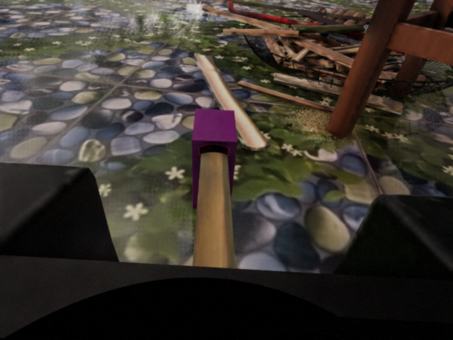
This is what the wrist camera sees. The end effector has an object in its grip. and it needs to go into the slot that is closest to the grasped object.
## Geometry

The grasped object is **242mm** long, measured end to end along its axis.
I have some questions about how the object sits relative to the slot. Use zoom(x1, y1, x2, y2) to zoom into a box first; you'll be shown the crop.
zoom(170, 110, 290, 230)
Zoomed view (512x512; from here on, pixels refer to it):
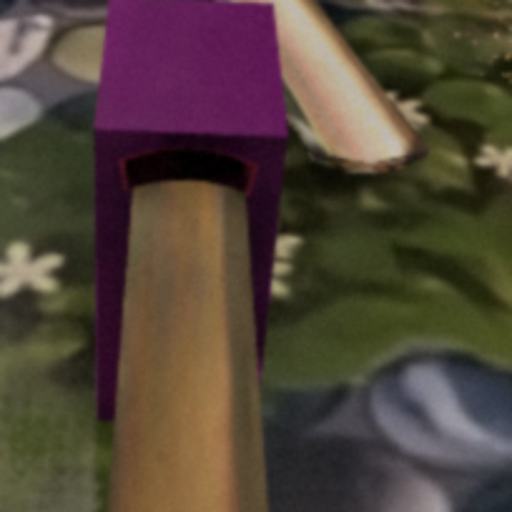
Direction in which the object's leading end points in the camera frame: [-0.03, -0.56, 0.83]
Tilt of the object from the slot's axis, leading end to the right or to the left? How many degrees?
0.0°
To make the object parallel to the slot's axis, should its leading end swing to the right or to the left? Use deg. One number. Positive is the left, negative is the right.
0.0
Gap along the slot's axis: 4.6 mm
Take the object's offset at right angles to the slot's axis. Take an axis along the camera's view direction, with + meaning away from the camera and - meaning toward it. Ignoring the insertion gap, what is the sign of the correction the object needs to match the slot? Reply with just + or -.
-
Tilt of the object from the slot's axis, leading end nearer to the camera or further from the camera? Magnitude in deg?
Further, 5.0°
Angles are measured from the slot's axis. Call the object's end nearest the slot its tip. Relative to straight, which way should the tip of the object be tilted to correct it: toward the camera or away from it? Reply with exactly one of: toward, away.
toward
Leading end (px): (189, 195)
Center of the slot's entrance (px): (188, 170)
